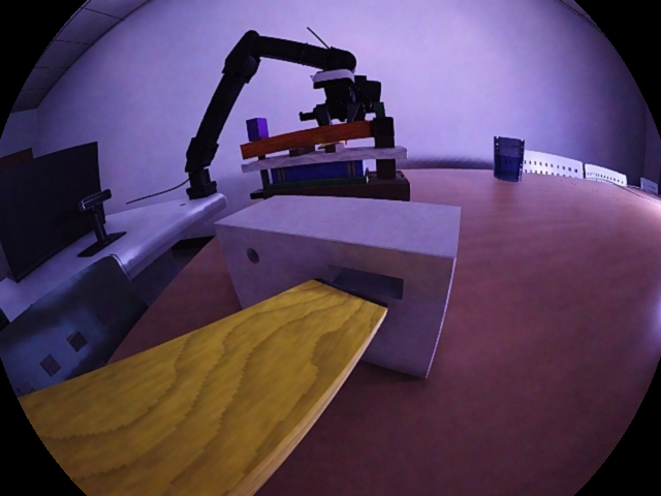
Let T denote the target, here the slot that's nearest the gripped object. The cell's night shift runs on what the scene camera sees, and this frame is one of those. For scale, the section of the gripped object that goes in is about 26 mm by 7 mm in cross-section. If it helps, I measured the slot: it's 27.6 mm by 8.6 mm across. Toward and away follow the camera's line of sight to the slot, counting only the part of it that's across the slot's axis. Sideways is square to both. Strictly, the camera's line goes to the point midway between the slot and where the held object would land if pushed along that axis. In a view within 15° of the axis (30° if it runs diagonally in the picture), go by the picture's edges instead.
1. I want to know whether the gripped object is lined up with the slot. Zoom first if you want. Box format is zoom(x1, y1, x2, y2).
zoom(150, 190, 430, 470)
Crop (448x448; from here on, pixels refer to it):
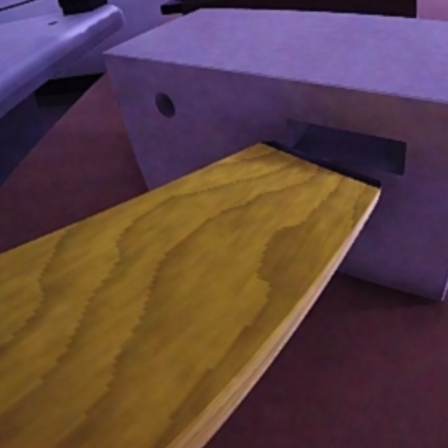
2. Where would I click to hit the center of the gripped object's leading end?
x=325, y=163
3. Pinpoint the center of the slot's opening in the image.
x=343, y=146
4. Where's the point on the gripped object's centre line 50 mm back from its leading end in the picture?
x=136, y=318
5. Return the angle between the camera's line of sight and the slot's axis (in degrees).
42 deg
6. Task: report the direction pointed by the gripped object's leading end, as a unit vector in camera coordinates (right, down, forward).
[0.46, -0.18, 0.87]
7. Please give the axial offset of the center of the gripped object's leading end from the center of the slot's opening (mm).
6.9 mm
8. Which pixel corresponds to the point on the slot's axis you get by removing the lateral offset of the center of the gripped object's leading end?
x=329, y=165
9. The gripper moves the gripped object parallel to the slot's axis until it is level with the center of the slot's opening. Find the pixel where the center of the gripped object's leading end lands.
x=338, y=144
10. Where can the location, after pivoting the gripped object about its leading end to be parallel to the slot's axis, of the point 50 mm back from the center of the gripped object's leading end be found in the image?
x=152, y=368
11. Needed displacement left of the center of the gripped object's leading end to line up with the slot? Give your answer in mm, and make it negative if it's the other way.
-0.9
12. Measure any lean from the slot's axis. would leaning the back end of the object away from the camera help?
yes
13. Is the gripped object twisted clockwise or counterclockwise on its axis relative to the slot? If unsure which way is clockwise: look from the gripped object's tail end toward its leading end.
clockwise
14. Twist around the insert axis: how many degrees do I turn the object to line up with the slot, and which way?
10°, counterclockwise
